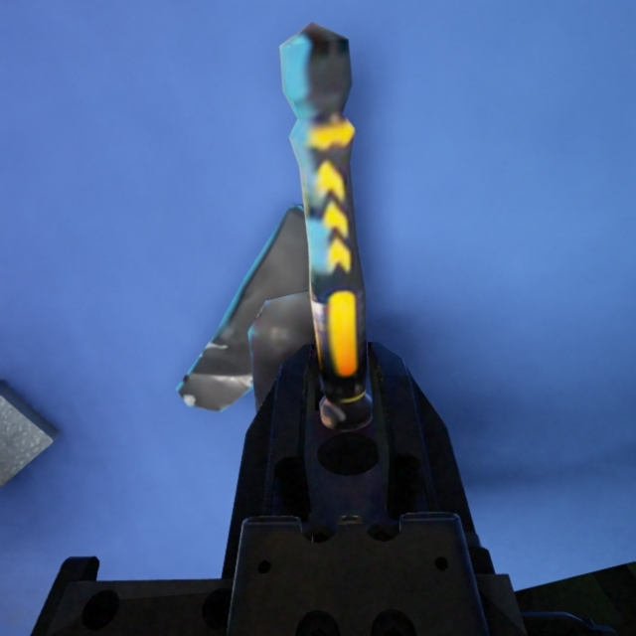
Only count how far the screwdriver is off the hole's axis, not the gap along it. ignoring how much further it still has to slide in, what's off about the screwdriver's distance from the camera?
it's too far
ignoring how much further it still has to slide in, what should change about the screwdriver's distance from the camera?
make it closer
